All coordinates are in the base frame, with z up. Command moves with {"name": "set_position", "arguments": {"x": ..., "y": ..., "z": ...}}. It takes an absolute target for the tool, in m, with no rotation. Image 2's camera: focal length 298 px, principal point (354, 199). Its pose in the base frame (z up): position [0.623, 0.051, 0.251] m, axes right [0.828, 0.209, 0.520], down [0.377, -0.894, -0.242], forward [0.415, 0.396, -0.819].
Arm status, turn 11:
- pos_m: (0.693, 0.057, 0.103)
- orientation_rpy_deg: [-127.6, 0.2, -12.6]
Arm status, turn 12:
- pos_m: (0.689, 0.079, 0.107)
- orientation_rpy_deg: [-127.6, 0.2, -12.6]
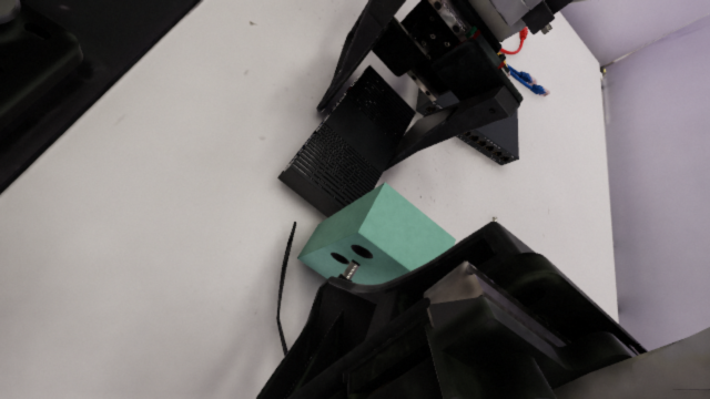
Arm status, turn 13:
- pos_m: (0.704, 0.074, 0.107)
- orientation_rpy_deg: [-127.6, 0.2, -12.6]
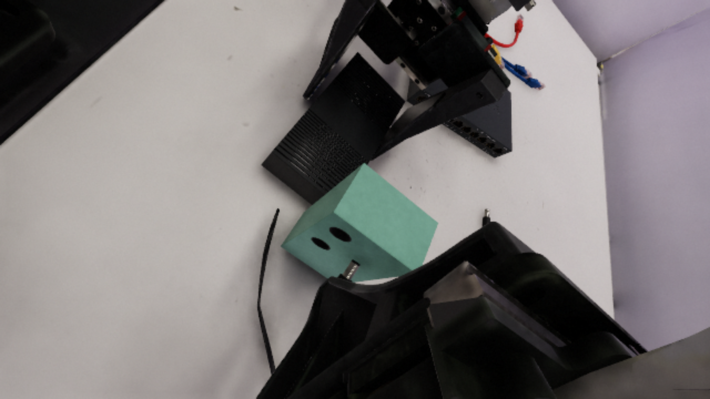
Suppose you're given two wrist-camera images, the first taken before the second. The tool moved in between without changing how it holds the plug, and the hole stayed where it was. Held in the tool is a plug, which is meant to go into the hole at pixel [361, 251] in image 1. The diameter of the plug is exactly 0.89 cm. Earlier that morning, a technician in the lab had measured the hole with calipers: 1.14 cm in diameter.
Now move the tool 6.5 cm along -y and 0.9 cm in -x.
{"name": "set_position", "arguments": {"x": 0.695, "y": 0.009, "z": 0.107}}
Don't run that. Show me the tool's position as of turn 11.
(0.693, 0.057, 0.103)
